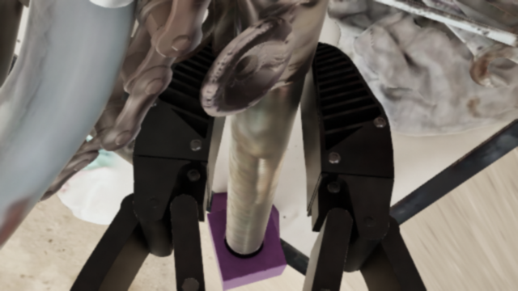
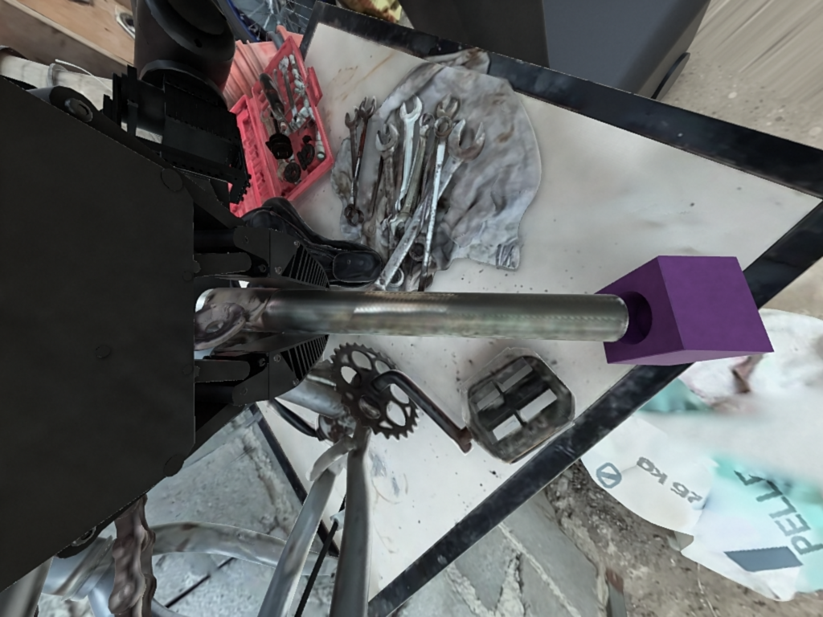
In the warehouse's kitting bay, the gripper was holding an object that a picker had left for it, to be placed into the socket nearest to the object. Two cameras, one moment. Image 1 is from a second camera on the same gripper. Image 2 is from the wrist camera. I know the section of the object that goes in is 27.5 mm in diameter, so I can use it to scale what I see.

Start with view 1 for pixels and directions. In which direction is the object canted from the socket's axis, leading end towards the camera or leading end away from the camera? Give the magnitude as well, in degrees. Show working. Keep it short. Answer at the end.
If it were straight, the object would be seen about 16° from end-on
It's seen about 18° from end-on
Its back end leans 18 - 16 = 2° away from the camera, so its leading end points towards the camera
Answer: 2° towards
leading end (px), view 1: (244, 236)
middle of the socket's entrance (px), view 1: (244, 237)
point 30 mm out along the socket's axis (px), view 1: (246, 226)
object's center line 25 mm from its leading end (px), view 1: (246, 224)
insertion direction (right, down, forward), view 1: [-0.07, 0.46, 0.89]
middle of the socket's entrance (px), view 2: (628, 317)
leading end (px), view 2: (611, 318)
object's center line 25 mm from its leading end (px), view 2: (567, 317)
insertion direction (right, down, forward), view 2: [1.00, 0.02, -0.03]
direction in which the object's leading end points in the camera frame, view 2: [1.00, 0.02, -0.07]
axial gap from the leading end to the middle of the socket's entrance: 11.1 mm
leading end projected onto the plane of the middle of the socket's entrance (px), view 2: (631, 318)
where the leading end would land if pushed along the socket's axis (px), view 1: (244, 240)
